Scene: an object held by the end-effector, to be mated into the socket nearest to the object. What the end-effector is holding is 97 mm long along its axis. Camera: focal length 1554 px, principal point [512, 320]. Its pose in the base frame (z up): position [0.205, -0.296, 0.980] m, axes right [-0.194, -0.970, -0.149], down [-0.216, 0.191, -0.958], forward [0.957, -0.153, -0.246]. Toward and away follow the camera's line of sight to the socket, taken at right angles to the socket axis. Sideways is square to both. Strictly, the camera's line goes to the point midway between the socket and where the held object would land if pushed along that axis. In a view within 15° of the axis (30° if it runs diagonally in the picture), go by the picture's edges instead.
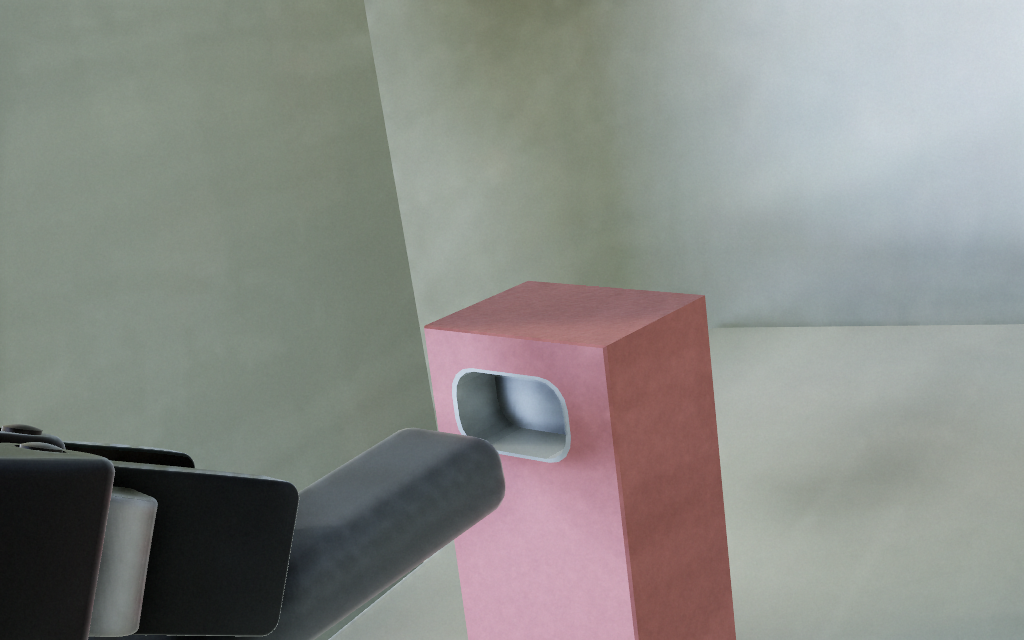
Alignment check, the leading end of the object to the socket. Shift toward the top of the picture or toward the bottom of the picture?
Up

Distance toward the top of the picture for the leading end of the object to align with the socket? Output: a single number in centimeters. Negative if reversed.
0.3

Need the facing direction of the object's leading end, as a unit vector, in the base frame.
[0.64, -0.77, 0.07]

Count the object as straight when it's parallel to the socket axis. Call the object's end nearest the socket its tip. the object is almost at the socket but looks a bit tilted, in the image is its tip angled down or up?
its tip is angled up.

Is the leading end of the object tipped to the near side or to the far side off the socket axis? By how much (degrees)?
2 degrees to the near side

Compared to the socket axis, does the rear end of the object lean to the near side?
No

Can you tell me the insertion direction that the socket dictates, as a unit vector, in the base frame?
[0.64, -0.77, 0.00]

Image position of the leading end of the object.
[462, 459]

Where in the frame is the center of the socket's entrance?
[509, 414]

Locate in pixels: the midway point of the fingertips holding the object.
[222, 538]

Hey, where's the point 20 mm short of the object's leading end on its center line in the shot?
[385, 510]

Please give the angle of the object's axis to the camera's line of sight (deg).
49

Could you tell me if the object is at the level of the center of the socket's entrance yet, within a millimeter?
No

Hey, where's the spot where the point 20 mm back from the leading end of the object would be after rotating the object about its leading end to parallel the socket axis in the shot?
[383, 501]

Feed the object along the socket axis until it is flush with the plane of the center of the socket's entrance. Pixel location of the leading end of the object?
[514, 431]
